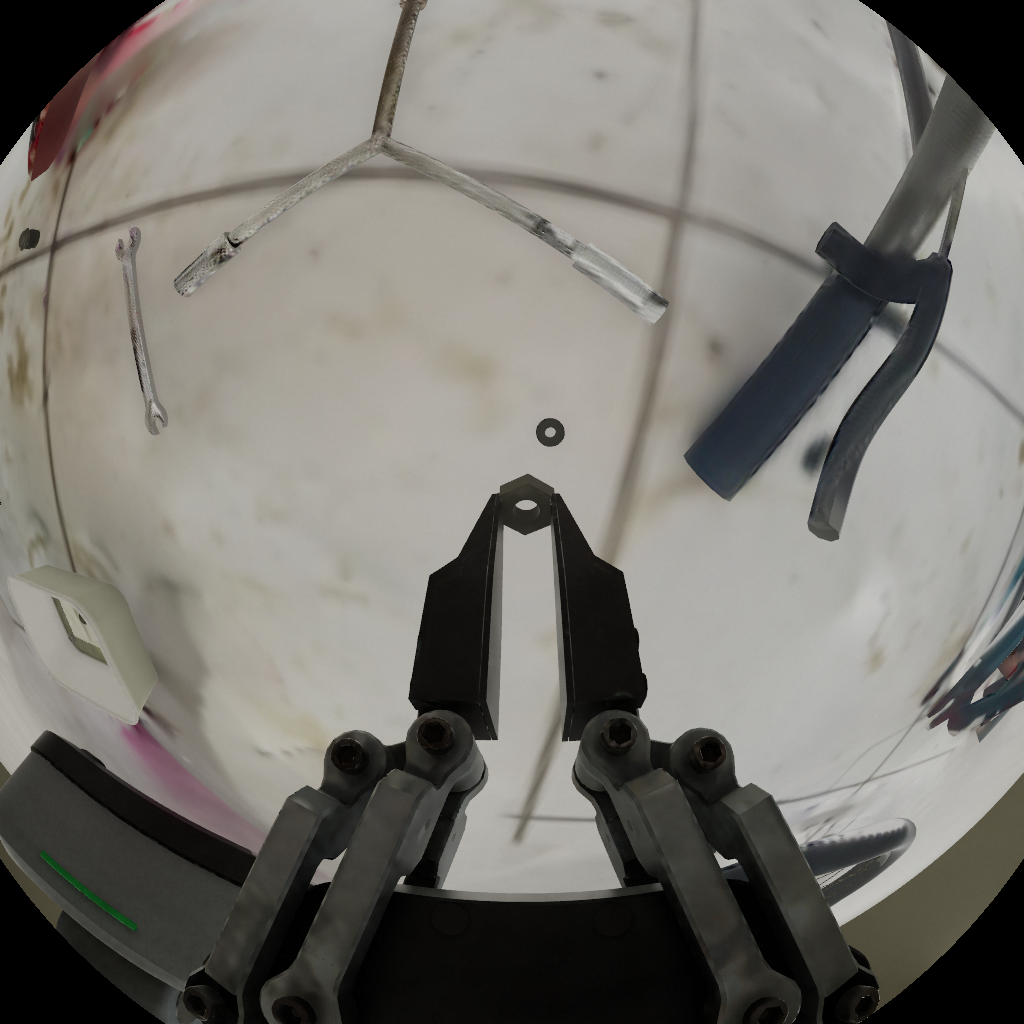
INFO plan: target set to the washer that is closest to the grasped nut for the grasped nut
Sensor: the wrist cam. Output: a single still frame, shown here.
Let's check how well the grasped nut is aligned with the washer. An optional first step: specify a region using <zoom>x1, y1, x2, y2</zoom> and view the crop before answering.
<zoom>440, 380, 620, 560</zoom>
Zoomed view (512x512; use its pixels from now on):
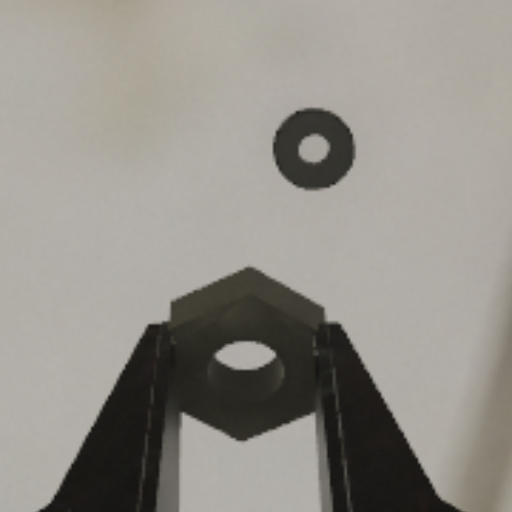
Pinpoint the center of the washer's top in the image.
(314, 150)
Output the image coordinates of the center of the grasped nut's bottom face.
(245, 336)
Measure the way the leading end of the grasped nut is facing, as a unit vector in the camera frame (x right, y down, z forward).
[0.02, -0.57, 0.82]
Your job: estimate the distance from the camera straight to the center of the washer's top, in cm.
19.2 cm
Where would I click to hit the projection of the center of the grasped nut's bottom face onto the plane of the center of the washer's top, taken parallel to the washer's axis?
(241, 171)
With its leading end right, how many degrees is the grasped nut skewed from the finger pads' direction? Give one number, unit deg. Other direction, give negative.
-0.1
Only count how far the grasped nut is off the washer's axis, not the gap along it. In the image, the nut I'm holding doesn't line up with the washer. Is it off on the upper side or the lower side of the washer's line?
lower
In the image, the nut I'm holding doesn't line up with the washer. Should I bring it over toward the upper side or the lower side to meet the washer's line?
upper
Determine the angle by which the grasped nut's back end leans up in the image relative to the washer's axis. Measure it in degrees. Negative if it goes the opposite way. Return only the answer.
-14.3
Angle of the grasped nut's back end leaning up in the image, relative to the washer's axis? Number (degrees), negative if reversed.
-14.3
